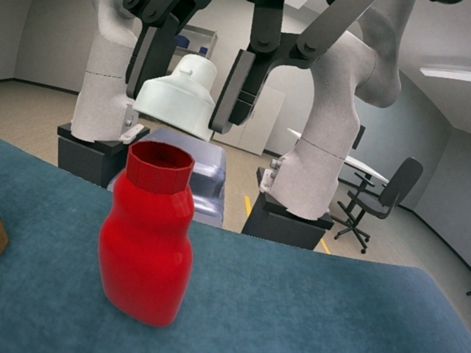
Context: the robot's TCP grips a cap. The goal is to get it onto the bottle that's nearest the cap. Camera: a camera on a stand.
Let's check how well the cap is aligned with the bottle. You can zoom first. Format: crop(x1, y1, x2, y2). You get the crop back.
crop(60, 0, 240, 180)
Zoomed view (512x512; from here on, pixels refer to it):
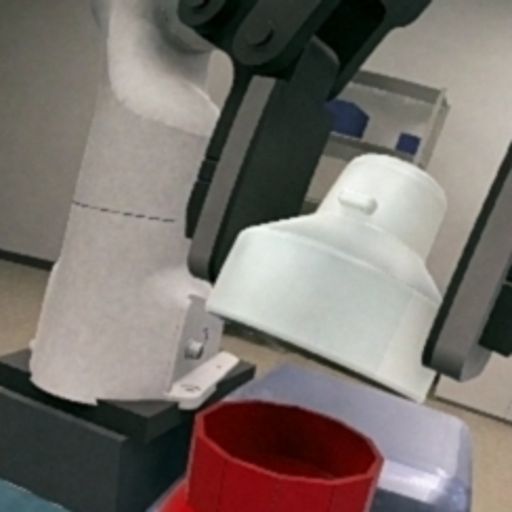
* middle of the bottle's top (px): [290, 436]
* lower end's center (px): [312, 357]
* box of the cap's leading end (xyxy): [203, 309, 421, 404]
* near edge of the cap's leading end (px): [320, 354]
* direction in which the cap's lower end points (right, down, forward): [-0.41, 0.91, 0.06]
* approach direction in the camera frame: [-0.34, 0.86, 0.37]
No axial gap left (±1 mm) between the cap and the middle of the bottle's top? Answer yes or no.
no
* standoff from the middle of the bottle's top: 15 mm
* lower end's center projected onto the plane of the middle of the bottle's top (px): [291, 437]
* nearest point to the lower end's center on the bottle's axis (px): [310, 356]
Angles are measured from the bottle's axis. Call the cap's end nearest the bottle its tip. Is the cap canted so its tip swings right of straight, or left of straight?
Left
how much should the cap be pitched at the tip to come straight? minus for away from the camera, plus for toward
-16°
